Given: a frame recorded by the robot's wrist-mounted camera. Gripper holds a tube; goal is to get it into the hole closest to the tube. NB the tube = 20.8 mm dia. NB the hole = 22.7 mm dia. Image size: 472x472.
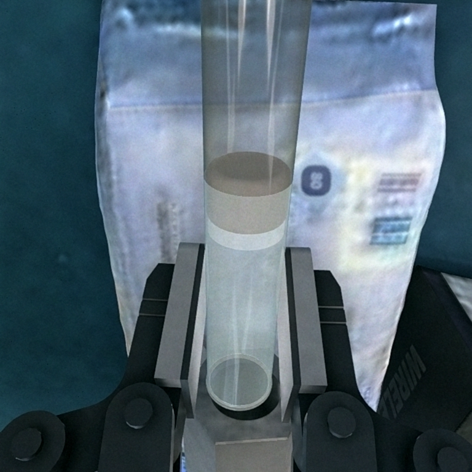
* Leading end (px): [239, 381]
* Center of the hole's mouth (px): [245, 389]
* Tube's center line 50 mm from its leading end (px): [244, 253]
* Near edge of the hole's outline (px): [244, 420]
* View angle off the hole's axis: 41 deg
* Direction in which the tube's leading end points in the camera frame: [-0.03, 0.83, 0.55]
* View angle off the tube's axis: 38 deg
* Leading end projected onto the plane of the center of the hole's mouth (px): [238, 389]
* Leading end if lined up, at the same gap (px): [245, 382]
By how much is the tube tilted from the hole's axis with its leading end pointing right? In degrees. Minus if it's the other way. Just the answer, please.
-1
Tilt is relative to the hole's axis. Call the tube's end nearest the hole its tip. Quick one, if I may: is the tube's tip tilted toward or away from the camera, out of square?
Away
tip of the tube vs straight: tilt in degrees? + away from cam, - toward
+4°
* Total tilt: 4 deg
